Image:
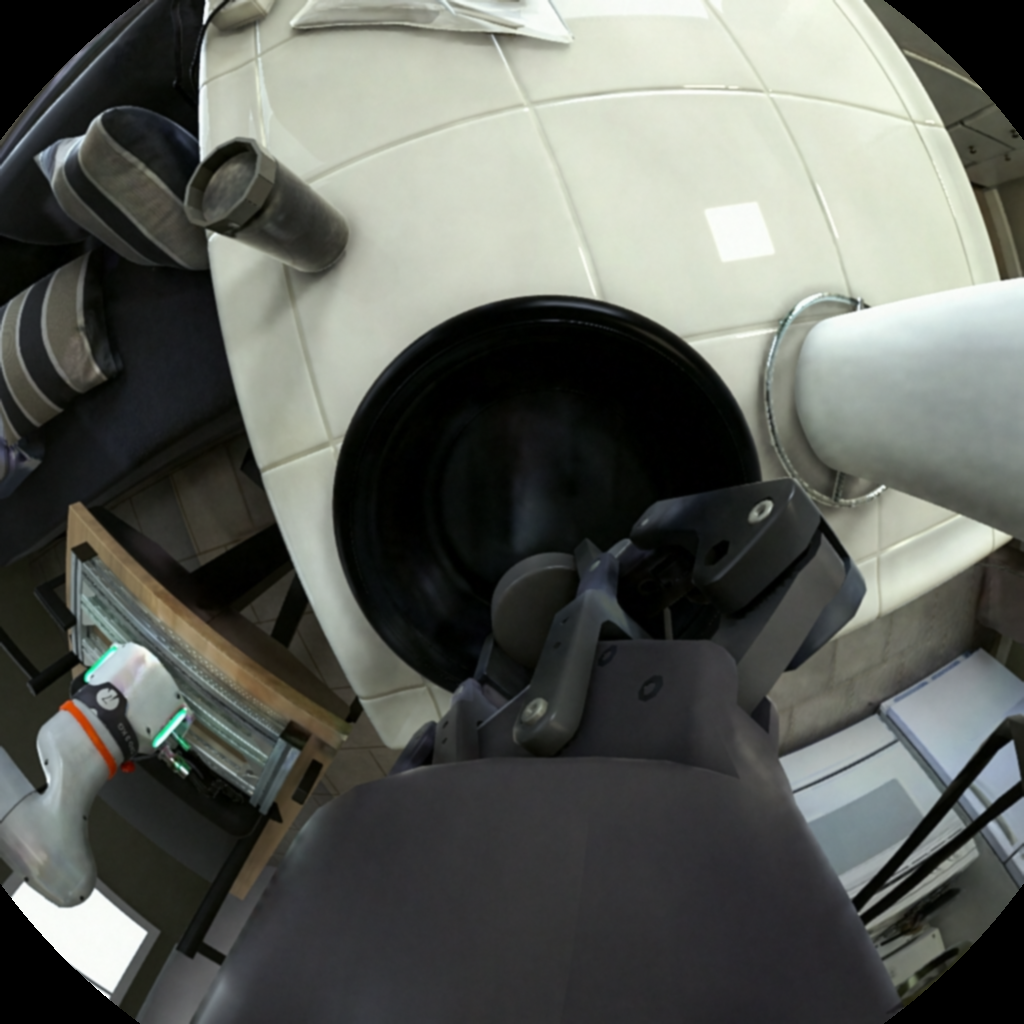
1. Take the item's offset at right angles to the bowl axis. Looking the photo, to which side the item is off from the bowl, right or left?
Left
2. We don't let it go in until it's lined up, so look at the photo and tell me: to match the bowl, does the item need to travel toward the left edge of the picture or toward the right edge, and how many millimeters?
Toward the right edge, 4.5 mm
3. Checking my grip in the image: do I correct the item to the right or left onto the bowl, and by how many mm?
Right, 4.5 mm
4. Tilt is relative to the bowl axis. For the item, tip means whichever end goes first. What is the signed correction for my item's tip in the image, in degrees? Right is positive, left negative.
6°
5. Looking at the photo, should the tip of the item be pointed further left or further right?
It should be pointed further right.
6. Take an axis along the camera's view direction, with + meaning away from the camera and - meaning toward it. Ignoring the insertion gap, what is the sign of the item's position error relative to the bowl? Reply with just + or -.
+
